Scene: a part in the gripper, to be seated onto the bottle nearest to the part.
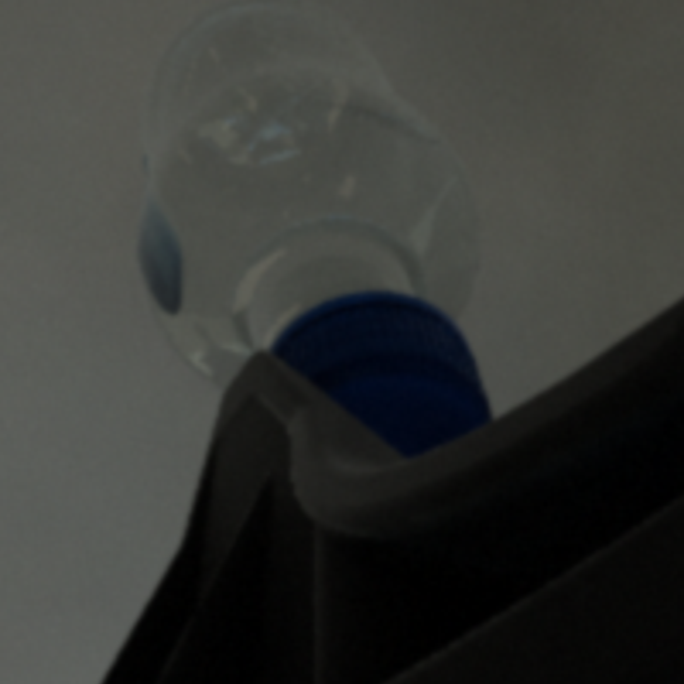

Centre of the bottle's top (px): [348, 362]
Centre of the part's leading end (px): [367, 381]
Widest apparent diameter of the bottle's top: 179 px
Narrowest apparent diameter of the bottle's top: 149 px
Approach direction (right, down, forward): [-0.15, -0.56, 0.82]
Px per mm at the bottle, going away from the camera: 5.7
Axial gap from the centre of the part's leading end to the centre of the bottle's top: 1.7 mm
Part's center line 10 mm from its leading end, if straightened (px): [380, 419]
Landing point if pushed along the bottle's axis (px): [365, 375]

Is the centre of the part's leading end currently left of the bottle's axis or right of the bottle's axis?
Right

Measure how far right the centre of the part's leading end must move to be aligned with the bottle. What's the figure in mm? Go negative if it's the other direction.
-1.7

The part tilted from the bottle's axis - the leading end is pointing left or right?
Right

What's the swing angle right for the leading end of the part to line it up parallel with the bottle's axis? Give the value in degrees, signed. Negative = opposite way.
-4

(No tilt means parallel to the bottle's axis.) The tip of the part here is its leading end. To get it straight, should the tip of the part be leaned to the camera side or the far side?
Lean it 4° to the far side.

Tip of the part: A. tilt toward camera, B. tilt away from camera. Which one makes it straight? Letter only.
B

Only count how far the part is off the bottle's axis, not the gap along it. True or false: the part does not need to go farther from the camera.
True
